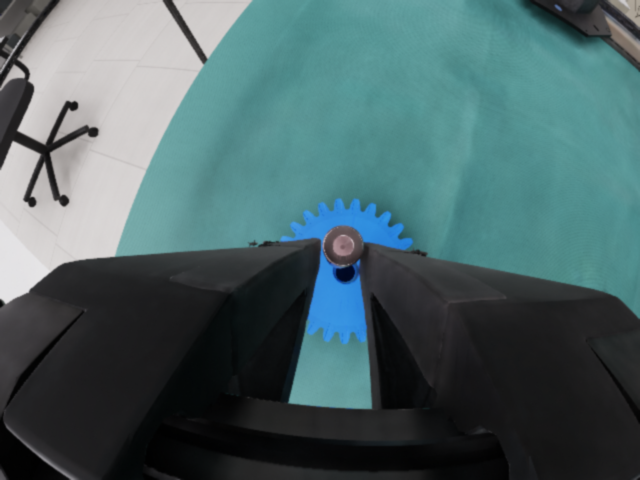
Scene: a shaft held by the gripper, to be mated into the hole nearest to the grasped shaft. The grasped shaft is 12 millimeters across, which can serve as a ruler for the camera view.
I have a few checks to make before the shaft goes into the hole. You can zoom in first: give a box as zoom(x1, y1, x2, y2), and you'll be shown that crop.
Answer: zoom(290, 200, 390, 300)
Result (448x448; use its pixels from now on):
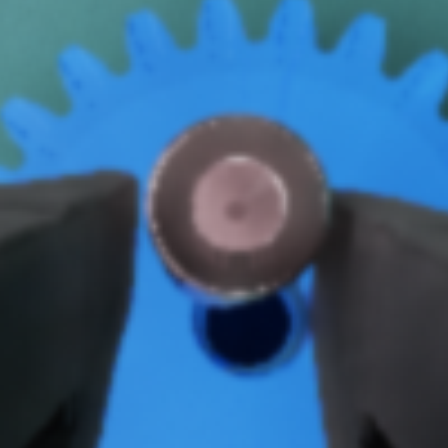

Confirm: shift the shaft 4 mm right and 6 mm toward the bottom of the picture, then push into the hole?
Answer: Yes. It's already straight, so go ahead.
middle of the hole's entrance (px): [252, 316]
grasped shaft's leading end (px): [221, 247]
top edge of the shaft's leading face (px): [220, 188]
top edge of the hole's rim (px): [252, 260]
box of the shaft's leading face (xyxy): [161, 188, 279, 306]
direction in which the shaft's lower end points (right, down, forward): [0.04, 0.10, 0.99]
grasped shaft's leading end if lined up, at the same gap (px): [257, 310]
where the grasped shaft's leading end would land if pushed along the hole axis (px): [222, 264]
